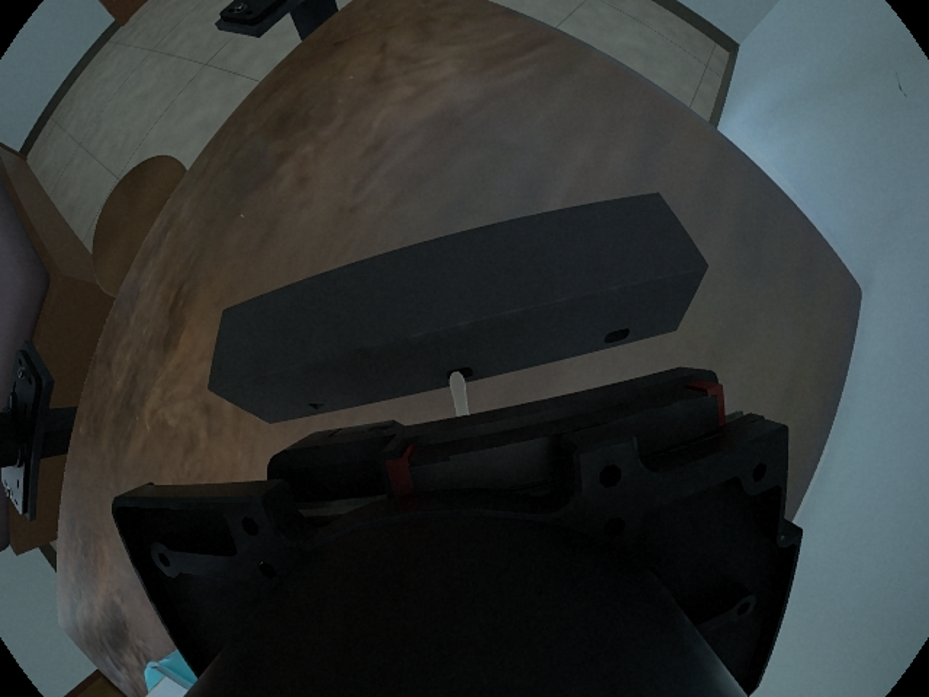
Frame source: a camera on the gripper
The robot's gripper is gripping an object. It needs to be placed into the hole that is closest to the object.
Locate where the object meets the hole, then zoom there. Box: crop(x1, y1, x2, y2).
crop(370, 300, 520, 450)
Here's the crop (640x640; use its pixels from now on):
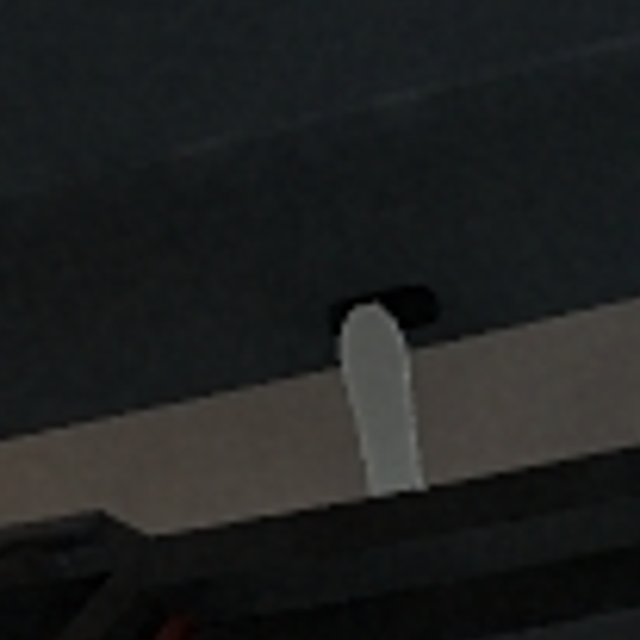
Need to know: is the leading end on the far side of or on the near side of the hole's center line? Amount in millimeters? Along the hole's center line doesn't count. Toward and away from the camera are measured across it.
Near side, 1.6 mm
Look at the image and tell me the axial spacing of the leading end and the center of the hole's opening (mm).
0.2 mm
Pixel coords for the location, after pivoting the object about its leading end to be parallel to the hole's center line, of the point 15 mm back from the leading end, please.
(389, 455)
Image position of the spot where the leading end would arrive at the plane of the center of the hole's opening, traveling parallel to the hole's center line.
(365, 309)
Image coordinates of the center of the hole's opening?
(383, 314)
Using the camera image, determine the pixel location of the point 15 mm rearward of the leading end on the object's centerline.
(390, 450)
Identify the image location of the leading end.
(365, 311)
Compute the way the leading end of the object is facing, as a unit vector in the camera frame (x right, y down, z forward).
[-0.16, -0.81, 0.56]
